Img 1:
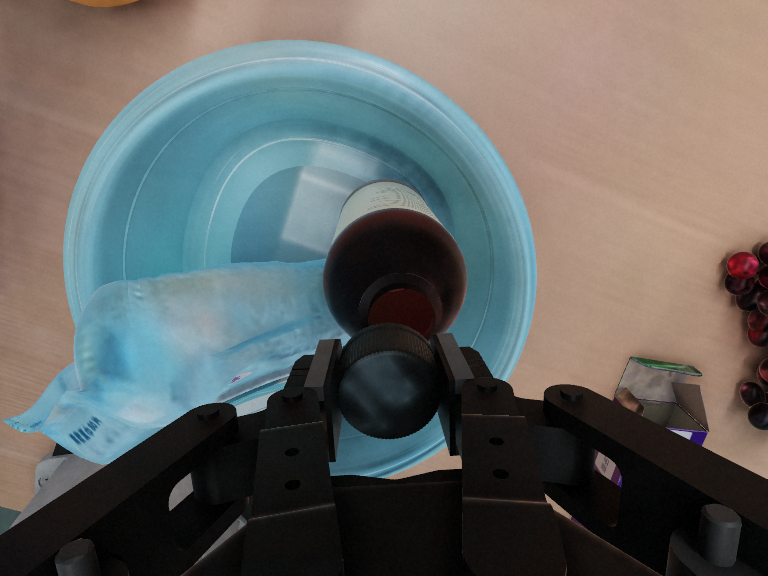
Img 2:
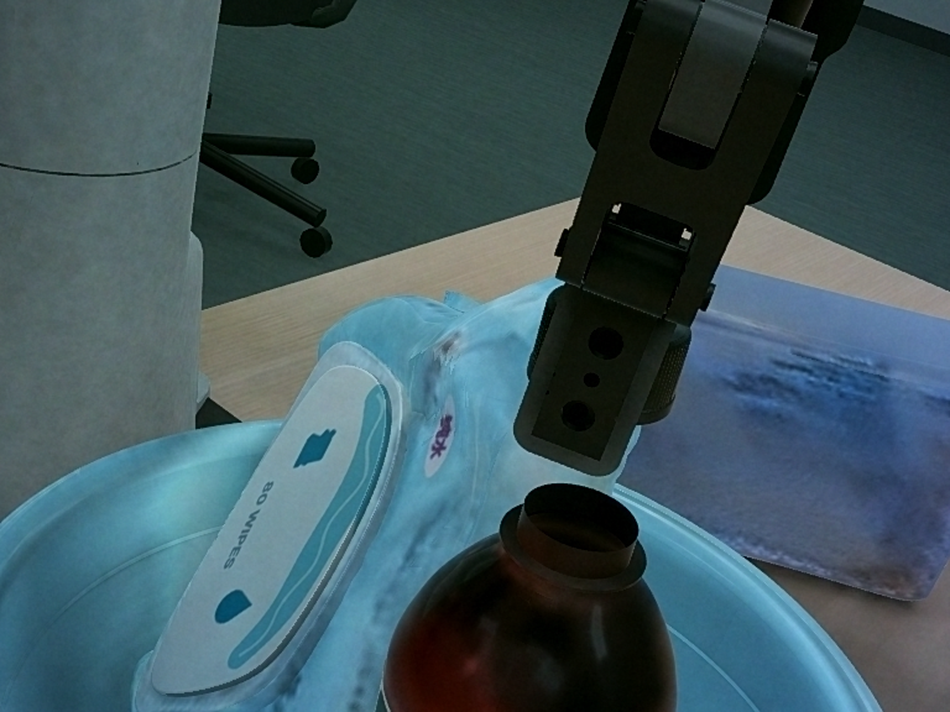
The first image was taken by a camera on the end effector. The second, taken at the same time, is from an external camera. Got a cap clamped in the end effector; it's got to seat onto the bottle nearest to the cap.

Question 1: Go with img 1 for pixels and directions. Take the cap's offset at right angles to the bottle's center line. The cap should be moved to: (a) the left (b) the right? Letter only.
b

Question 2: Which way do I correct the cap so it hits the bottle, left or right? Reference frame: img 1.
right

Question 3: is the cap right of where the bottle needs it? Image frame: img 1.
no

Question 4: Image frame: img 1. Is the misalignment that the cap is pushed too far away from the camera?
Yes
